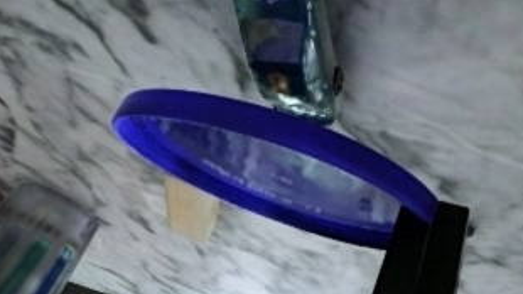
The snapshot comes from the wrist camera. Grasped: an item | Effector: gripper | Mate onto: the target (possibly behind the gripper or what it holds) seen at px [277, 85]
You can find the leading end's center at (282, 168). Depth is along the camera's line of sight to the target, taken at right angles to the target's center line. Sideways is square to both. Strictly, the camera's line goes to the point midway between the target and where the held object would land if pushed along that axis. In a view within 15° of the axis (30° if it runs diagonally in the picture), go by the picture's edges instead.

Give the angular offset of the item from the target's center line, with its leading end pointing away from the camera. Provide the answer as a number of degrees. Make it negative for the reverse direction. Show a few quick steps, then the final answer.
Leading end at (282, 168)
10 mm back along its center line: (268, 204)
If it were straight, that would be at (268, 201)
The difference has a component of 3.9 px away from the camera
At about 1.66 px/mm, that's 3.9 / 1.66 = 2.3 mm
Its back end leans asin(2.3 / 10) = 13° that way, so its leading end points towards the camera
=> -13
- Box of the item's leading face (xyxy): [127, 82, 445, 228]
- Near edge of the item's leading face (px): (318, 120)
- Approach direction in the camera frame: [0.28, -0.68, 0.68]
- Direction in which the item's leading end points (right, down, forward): [0.30, -0.82, 0.49]
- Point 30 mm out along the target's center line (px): (234, 169)
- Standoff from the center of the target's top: 24.6 mm
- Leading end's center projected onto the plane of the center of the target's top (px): (312, 99)
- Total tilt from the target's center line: 14°
